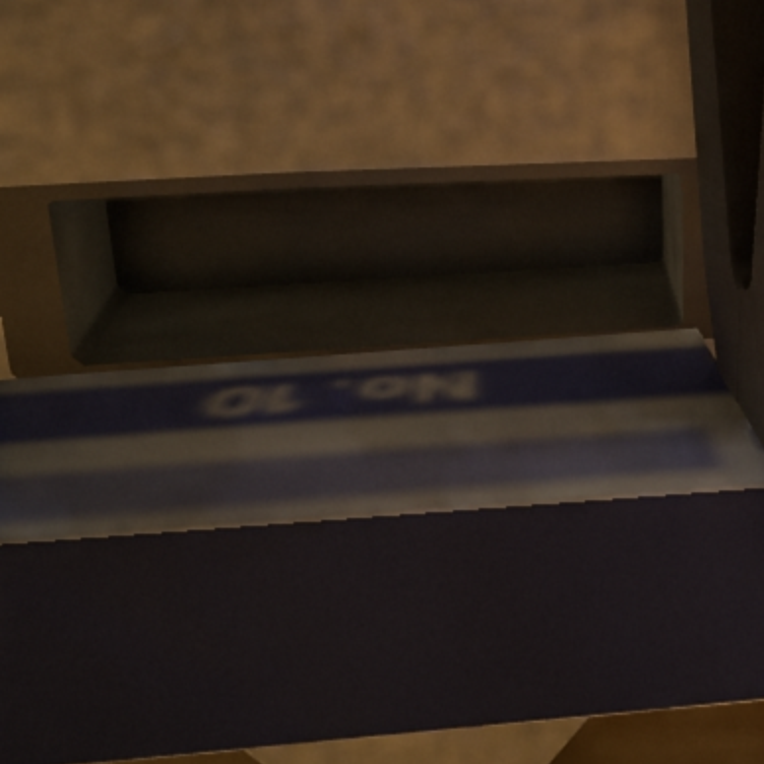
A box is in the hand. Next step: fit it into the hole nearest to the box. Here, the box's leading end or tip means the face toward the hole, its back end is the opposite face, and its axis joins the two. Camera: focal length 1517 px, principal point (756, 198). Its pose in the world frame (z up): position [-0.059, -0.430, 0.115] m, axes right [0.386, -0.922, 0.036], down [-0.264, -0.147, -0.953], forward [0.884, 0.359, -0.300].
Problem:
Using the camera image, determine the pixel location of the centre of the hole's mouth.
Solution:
(381, 266)

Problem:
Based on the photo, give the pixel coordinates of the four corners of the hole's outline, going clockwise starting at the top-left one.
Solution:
(46, 200), (681, 168), (684, 325), (72, 366)

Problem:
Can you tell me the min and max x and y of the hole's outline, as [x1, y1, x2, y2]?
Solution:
[46, 168, 684, 366]

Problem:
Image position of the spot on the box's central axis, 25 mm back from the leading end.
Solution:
(304, 619)

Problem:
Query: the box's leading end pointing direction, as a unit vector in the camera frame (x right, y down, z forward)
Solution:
[-0.16, -0.23, 0.96]

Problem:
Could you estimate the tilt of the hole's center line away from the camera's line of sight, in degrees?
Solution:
20°

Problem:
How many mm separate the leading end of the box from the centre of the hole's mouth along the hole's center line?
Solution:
26 mm

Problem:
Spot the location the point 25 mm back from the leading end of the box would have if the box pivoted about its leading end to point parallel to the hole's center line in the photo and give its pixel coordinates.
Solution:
(310, 652)

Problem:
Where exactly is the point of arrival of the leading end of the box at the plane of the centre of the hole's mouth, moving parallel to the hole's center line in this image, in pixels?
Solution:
(377, 301)

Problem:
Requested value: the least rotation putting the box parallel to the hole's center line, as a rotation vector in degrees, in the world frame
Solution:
[2, -4, 1]

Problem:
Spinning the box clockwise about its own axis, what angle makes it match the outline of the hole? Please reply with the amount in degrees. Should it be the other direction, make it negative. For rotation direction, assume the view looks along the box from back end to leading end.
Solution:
0

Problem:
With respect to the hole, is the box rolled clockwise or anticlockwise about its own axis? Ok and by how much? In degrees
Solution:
0°

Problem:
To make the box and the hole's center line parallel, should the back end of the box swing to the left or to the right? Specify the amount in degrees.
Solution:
Right, 1°

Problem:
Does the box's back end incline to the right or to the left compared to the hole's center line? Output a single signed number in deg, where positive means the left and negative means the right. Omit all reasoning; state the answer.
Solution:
1

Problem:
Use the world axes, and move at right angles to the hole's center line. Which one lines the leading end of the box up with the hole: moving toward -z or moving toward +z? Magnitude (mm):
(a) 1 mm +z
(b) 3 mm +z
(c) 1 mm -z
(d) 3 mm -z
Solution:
b

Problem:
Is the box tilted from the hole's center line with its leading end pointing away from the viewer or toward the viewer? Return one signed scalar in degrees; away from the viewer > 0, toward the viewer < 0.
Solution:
4

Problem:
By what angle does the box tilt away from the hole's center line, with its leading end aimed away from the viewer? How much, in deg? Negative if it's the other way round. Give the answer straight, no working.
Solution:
4

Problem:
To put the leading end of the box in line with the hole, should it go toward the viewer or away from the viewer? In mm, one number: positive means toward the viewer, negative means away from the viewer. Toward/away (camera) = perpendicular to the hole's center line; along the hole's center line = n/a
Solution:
3

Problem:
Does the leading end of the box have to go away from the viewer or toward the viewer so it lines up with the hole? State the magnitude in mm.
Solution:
Toward, 3 mm

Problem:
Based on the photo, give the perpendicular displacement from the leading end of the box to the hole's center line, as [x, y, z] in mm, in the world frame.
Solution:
[0.2, -0.3, 3.2]
